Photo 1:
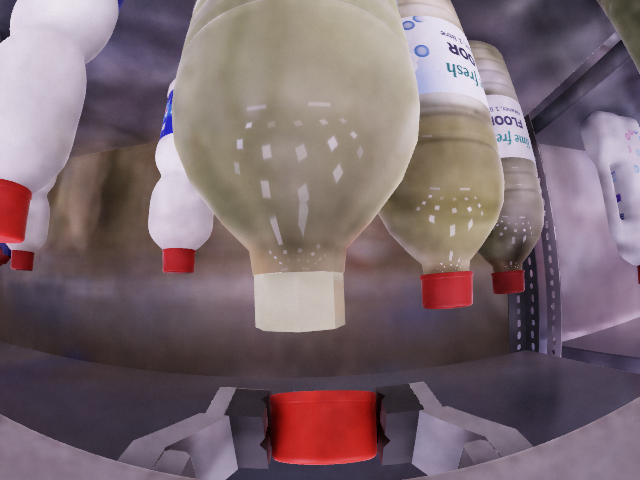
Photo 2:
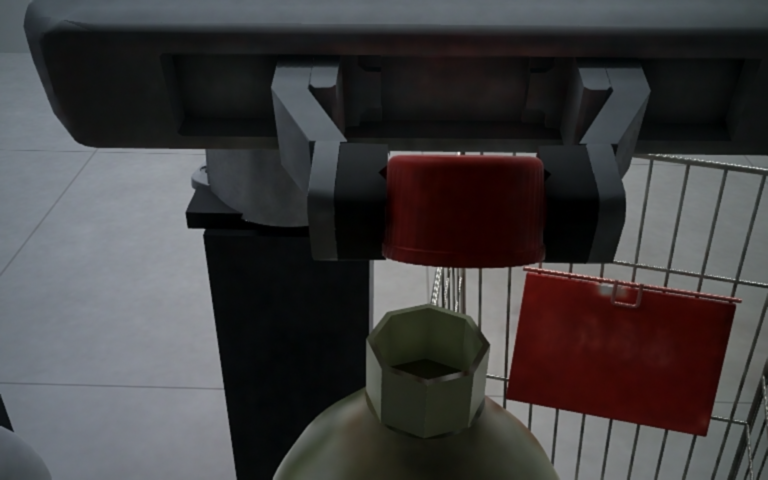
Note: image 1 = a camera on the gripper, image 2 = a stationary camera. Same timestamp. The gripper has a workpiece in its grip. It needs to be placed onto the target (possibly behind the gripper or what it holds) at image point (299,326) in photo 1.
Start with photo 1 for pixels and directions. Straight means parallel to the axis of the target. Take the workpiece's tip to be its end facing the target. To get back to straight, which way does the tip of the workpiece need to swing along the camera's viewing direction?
Toward the camera
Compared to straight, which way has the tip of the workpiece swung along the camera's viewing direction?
Away from the camera
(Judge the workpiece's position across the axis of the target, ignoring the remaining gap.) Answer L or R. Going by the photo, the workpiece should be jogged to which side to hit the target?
L
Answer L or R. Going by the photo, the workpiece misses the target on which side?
R
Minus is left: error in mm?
5.8 mm
